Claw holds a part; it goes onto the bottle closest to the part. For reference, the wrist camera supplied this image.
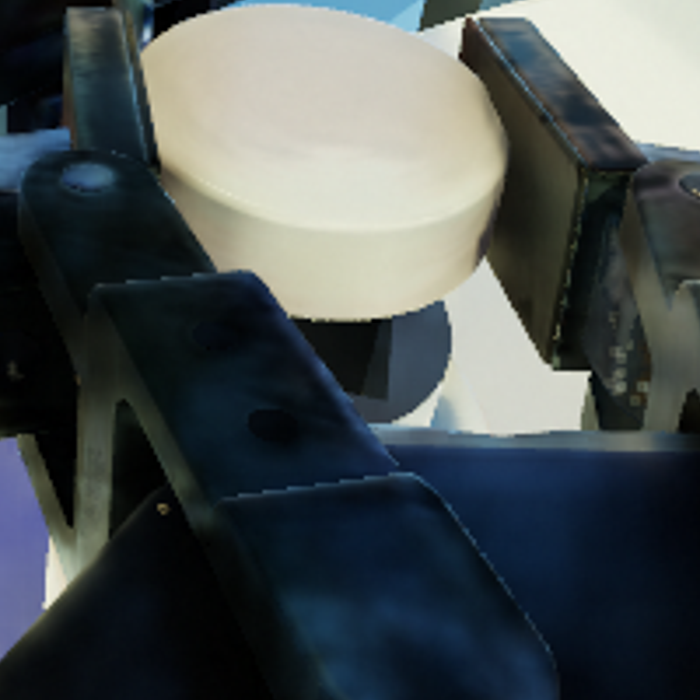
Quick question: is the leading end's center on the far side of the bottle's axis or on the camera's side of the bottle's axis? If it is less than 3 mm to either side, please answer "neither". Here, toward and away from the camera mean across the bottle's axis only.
camera's side

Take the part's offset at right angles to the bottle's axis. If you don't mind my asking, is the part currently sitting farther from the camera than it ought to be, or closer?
closer

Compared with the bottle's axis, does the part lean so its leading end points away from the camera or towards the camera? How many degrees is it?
towards, 6°

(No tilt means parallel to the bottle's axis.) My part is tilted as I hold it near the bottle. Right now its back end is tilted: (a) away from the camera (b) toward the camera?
a

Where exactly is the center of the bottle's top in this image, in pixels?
[302, 310]

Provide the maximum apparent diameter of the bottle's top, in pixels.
302 px

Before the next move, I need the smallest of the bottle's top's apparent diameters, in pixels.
219 px

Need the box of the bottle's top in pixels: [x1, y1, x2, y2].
[156, 204, 450, 435]

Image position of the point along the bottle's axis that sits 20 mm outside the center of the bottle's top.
[328, 192]

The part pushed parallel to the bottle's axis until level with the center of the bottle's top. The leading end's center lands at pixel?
[272, 328]

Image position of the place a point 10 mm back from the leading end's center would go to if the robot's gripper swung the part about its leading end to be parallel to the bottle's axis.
[313, 125]

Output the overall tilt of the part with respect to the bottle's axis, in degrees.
7°
